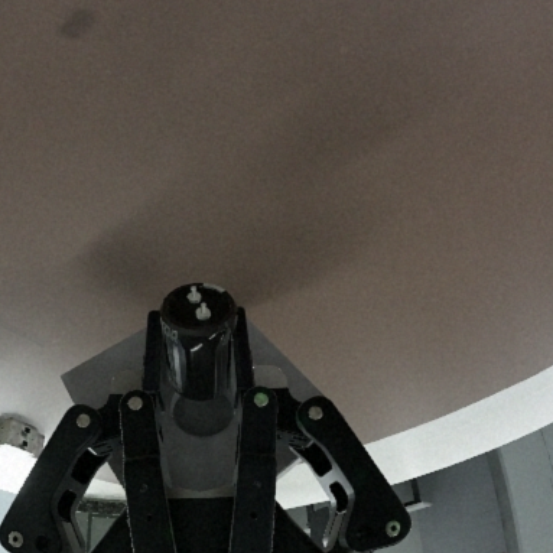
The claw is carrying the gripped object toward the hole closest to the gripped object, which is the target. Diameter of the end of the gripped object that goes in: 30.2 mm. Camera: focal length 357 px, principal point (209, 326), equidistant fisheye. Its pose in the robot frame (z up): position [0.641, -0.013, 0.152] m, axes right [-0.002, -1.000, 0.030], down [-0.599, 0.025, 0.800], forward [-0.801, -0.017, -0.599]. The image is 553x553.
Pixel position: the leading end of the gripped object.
(200, 375)
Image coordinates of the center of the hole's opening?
(202, 406)
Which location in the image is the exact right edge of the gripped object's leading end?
(232, 374)
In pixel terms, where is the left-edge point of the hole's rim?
(170, 407)
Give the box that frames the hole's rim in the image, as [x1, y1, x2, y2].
[170, 378, 234, 436]
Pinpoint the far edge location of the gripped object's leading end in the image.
(199, 351)
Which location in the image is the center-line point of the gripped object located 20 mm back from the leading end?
(200, 347)
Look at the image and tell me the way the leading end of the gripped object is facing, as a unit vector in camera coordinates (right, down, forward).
[0.00, 0.72, 0.70]
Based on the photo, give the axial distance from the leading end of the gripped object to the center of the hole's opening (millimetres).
11.2 mm
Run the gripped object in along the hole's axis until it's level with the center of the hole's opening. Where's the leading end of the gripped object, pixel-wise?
(201, 386)
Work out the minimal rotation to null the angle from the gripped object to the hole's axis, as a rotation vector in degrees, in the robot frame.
[0, -9, 0]
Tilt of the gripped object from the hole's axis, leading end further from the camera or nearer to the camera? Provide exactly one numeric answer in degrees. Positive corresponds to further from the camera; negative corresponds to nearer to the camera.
-9
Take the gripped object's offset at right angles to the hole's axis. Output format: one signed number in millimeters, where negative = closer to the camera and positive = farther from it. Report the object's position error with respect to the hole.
11.0
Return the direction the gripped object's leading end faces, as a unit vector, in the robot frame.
[-0.99, 0.01, 0.16]
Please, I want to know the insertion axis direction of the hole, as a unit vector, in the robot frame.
[-1.00, 0.00, 0.00]
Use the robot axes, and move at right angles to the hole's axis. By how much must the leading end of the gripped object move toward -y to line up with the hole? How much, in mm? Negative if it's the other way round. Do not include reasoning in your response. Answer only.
0.4
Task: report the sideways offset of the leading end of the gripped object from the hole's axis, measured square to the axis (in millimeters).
11.0 mm
